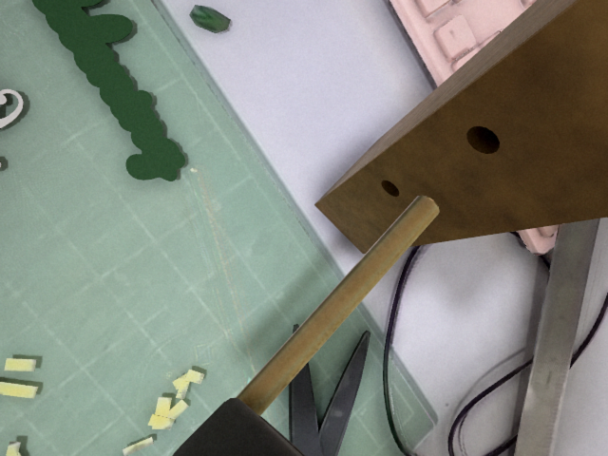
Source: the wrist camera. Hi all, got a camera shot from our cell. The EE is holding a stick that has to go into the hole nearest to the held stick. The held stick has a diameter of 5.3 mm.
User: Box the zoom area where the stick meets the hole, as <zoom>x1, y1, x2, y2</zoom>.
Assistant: <zoom>310, 90, 560, 340</zoom>
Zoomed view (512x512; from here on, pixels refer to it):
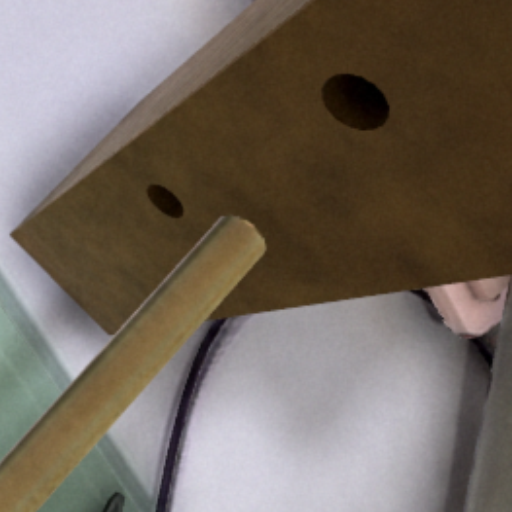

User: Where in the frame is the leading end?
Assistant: (245, 231)

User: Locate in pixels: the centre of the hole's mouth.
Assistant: (354, 102)

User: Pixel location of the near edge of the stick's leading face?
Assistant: (253, 222)

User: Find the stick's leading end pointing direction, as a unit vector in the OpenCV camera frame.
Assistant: [0.68, -0.71, 0.16]

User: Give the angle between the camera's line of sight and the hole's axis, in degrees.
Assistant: 49.9

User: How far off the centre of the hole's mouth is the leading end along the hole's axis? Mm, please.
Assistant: 16 mm

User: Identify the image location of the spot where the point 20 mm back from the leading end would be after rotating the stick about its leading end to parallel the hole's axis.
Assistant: (115, 380)

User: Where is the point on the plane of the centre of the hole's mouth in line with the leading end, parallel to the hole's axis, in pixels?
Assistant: (339, 123)

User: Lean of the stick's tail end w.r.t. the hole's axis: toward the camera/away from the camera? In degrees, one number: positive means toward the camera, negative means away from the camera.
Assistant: -4.4

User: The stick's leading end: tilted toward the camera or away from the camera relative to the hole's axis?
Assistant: Toward

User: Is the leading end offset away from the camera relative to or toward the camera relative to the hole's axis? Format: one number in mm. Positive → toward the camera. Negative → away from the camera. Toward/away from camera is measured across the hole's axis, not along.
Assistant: -4
